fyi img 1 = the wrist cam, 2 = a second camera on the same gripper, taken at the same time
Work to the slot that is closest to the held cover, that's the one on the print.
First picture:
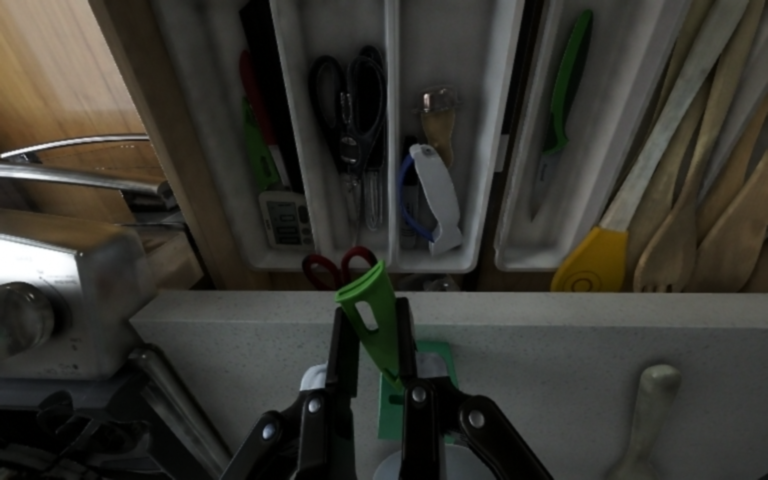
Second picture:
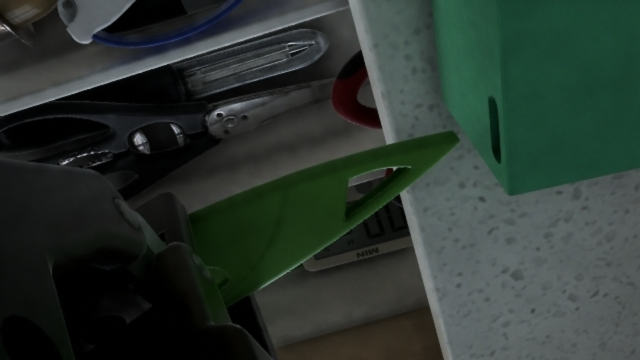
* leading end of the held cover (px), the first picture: (399, 389)
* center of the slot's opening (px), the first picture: (400, 399)
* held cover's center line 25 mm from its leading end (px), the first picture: (393, 368)
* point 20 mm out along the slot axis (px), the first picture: (402, 382)
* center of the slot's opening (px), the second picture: (494, 129)
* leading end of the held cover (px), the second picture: (456, 135)
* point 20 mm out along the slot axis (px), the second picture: (402, 150)
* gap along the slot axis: 7.6 mm
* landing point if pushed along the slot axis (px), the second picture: (491, 128)
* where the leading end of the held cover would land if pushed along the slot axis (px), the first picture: (398, 396)
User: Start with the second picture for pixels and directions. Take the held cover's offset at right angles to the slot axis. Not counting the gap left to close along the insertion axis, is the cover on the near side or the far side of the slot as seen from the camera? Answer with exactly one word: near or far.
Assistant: far
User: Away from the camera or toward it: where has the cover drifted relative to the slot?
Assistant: Away from it
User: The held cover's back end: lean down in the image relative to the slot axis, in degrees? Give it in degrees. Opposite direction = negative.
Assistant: 14
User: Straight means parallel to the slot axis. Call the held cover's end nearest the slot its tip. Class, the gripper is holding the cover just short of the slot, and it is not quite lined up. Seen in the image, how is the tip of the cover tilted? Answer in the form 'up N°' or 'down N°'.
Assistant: up 14°
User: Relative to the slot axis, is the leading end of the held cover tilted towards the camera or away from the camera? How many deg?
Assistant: 3° towards
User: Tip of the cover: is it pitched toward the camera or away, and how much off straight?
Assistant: Toward, 3°
